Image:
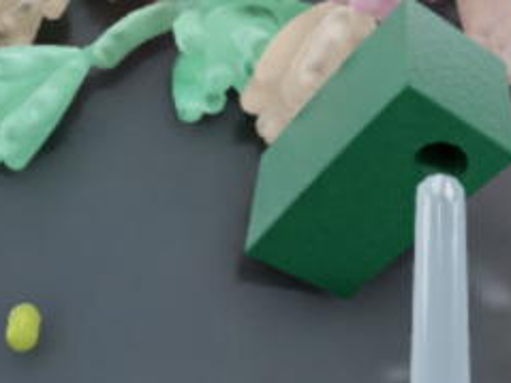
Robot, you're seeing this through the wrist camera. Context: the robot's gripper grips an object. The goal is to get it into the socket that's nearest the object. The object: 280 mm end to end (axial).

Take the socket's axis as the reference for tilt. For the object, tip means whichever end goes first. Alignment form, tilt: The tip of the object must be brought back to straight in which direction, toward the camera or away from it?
The tip must be brought back 4° toward the camera.
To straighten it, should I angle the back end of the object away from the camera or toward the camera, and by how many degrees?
Away from the camera, 4 degrees
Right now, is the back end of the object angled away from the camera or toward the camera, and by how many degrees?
Toward the camera, 4 degrees
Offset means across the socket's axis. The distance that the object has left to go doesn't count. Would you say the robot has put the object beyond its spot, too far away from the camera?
Yes
